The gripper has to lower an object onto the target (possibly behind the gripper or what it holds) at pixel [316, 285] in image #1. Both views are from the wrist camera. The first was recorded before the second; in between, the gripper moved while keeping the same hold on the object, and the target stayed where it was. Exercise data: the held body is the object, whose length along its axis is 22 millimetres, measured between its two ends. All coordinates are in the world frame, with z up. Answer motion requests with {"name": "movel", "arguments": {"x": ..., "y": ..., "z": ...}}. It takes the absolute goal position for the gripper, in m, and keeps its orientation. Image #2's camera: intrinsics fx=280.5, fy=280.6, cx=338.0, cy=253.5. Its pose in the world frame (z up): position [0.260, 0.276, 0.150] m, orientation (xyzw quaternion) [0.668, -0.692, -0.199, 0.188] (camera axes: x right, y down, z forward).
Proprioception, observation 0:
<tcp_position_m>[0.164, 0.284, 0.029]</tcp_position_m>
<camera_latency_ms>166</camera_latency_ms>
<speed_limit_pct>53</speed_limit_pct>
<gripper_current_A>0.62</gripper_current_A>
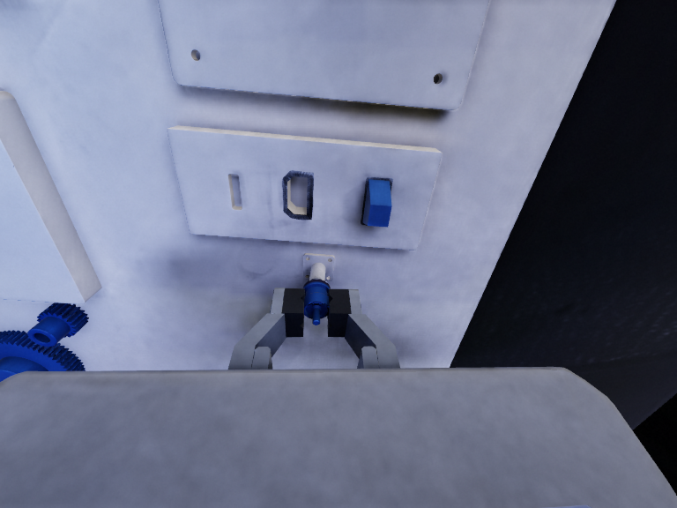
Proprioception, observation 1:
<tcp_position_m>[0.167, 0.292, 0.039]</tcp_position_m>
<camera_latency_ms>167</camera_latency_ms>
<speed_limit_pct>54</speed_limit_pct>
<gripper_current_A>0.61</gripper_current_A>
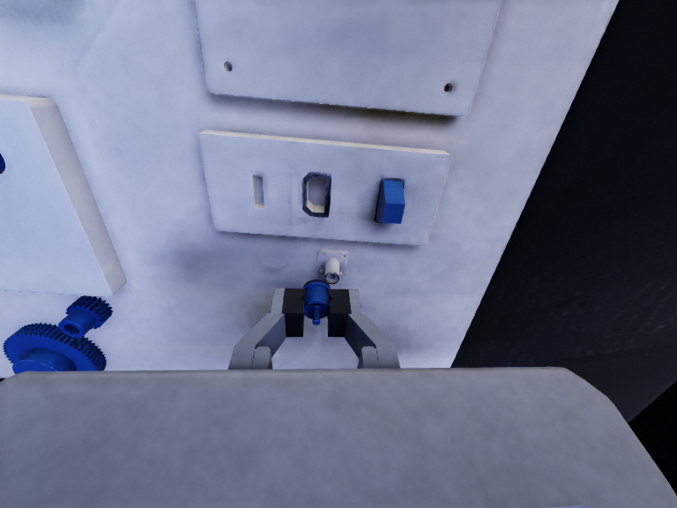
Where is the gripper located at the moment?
[0.167, 0.292, 0.039]

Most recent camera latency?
167 ms
